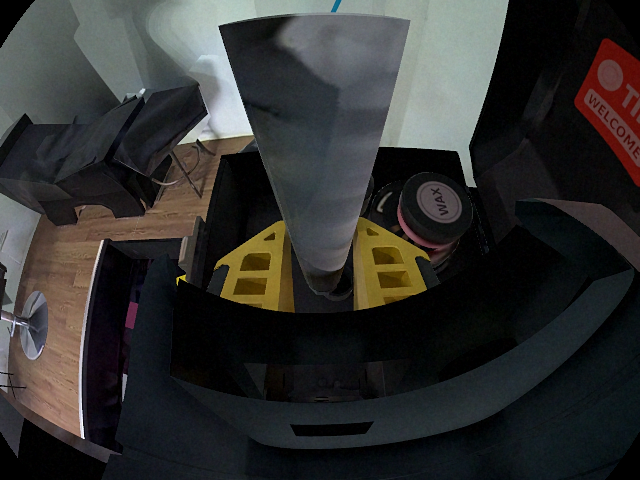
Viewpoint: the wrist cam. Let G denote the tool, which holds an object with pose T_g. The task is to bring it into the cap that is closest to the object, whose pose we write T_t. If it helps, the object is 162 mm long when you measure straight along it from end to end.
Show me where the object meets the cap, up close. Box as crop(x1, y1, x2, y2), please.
crop(270, 220, 380, 330)
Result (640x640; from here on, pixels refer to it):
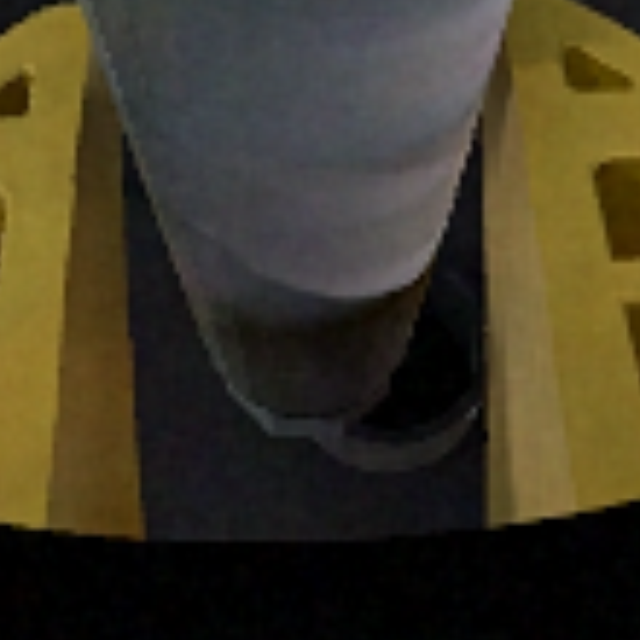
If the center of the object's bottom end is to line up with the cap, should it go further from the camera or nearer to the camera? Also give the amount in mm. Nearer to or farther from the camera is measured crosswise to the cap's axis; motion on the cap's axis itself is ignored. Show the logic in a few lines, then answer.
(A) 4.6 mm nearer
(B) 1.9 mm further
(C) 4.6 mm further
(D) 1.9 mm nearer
Leading end at (308, 359), cap at (391, 343)
Gap along the axis ≈ 7.5 mm
Pushed straight in, it lands at (309, 375)
Its miss has a component of 35.0 px nearer to the camera
Scale that way ≈ 7.58 px/mm
Offset = 35.0 / 7.58 = 4.6 mm
Final answer: C
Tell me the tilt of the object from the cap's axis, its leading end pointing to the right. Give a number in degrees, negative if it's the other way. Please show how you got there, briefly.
Leading end at (308, 359)
50 mm back along its center line: (303, 209)
If it were straight, that would be at (299, 201)
The difference has a component of 3.7 px to the right
At about 11.15 px/mm, that's 3.7 / 11.15 = 0.3 mm
Its back end leans asin(0.3 / 50) = 0° that way
Final answer: 0
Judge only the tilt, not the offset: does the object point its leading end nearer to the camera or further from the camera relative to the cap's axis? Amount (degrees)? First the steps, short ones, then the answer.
Leading end at (308, 359)
50 mm back along its center line: (303, 209)
If it were straight, that would be at (299, 201)
The difference has a component of 7.2 px nearer to the camera
At about 10.32 px/mm, that's 7.2 / 10.32 = 0.7 mm
Its back end leans asin(0.7 / 50) = 1° that way, so its leading end points further from the camera
Final answer: 1 degree further
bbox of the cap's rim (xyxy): [304, 263, 478, 427]
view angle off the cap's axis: 17 degrees
